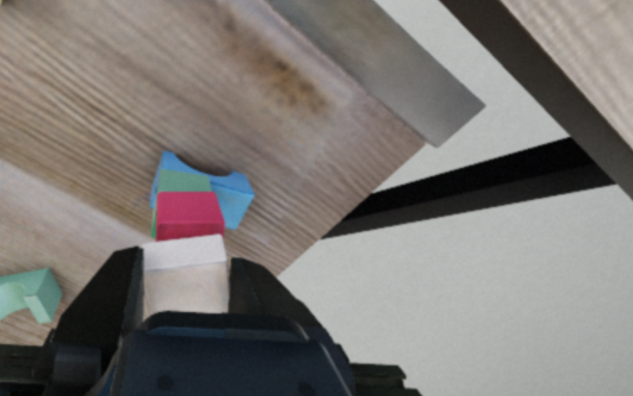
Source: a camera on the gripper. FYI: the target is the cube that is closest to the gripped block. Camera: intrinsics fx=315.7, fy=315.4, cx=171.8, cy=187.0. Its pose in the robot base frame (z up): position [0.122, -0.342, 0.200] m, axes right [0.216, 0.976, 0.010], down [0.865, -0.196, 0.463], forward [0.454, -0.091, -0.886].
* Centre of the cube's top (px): (189, 251)
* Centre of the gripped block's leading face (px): (186, 266)
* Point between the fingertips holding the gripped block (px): (186, 282)
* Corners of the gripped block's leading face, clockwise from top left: (140, 242), (221, 232), (227, 288), (154, 296)
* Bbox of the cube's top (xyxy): [155, 221, 226, 277]
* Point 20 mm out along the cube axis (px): (191, 284)
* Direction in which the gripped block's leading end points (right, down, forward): [0.00, -0.49, 0.87]
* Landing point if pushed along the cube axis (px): (184, 243)
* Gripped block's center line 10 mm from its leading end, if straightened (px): (187, 285)
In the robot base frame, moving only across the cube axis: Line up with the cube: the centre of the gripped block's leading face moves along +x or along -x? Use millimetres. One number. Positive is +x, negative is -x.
4.8
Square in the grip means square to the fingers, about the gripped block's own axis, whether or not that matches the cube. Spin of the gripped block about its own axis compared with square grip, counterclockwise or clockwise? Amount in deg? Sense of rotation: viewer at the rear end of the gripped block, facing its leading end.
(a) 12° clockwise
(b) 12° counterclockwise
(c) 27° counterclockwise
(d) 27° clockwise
b
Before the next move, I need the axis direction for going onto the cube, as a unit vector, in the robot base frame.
[0.00, 0.00, -1.00]
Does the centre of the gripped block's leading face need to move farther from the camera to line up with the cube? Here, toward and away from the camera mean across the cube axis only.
Yes
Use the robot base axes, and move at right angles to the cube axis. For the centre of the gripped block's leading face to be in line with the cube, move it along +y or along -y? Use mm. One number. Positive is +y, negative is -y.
1.1
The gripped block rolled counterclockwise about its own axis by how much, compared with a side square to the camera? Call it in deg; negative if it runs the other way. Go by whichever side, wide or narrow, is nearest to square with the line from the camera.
6
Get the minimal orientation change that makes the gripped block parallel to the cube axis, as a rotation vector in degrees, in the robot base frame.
[-1, -2, 0]
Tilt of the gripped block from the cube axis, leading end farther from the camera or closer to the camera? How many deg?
2° closer
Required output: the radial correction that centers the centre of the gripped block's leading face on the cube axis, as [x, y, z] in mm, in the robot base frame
[4.8, 1.1, 0.0]
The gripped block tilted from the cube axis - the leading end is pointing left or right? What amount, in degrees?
1° right
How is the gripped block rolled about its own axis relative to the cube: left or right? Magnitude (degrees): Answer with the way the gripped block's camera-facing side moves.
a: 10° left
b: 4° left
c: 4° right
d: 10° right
a
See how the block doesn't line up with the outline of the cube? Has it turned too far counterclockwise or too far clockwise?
counterclockwise
